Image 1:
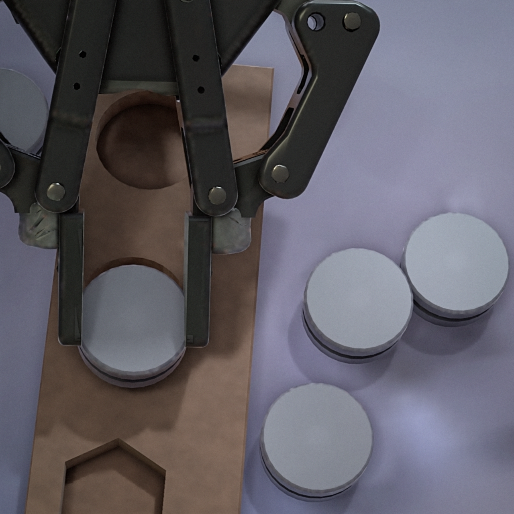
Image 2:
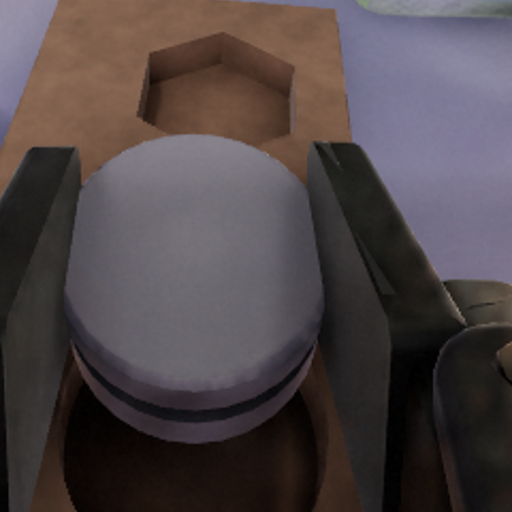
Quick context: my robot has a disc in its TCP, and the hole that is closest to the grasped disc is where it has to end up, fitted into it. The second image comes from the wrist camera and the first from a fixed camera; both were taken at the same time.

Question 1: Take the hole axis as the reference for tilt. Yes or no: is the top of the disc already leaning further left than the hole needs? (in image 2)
yes

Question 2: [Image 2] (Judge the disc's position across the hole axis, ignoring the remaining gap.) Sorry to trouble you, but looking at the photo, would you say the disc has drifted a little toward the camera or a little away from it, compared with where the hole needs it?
away

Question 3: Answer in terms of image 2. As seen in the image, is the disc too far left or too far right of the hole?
Too far left

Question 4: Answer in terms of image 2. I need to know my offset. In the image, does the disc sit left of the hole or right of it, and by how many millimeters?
Left of it, 1.0 mm

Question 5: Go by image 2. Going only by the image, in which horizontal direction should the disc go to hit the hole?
Rightward
